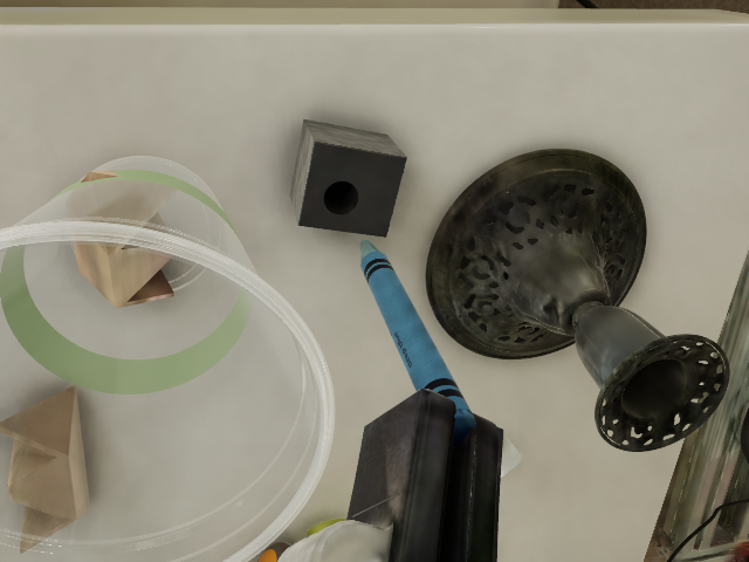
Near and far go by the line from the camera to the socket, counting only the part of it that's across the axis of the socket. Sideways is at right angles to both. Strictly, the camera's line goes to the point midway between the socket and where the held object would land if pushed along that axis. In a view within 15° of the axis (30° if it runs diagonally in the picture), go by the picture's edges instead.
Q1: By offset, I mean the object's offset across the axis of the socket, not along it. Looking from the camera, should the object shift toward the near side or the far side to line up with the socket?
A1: Near side
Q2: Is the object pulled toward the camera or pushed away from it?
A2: pushed
